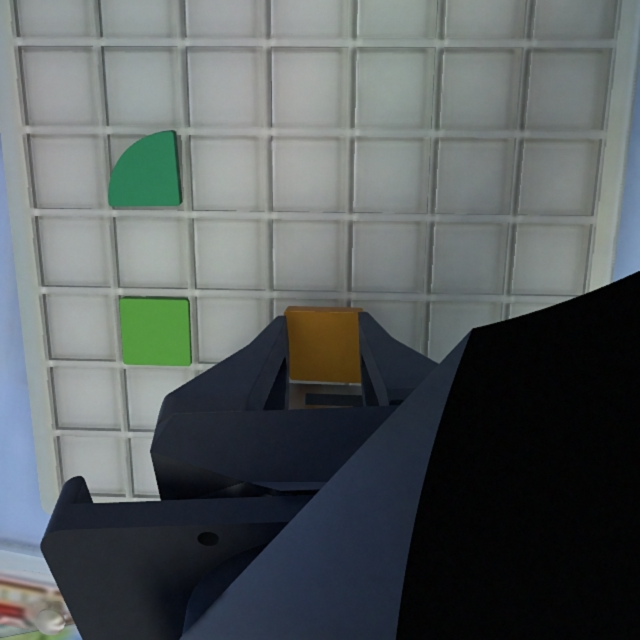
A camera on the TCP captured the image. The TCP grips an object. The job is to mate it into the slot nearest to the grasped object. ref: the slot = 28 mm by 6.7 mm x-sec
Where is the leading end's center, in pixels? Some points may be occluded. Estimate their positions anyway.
[328, 378]
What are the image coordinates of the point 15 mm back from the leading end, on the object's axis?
[325, 339]
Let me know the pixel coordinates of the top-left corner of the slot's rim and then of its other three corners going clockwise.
[305, 393], [388, 396], [389, 407], [303, 404]
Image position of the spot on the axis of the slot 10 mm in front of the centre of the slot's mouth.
[347, 374]
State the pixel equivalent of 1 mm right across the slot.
3.0
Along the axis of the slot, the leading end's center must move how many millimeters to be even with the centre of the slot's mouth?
2.1 mm
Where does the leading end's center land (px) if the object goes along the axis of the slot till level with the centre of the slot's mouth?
[328, 384]
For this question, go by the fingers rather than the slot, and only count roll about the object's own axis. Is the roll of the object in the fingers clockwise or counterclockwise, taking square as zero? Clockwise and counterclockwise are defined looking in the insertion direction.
clockwise
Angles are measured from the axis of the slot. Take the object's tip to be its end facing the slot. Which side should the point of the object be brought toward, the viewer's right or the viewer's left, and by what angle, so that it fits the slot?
The viewer's left, 4°
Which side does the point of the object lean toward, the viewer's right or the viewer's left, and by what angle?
The viewer's right, 4°
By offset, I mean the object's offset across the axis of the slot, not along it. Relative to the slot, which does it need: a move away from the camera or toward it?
toward
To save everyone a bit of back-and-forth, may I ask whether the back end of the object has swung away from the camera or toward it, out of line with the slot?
Away
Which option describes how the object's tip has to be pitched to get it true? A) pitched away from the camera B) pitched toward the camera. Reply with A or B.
A
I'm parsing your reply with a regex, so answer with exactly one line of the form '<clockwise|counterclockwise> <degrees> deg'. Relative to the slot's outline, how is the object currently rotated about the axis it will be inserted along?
clockwise 8 deg
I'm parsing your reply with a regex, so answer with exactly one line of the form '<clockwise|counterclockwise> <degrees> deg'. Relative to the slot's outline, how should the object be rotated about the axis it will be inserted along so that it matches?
counterclockwise 8 deg
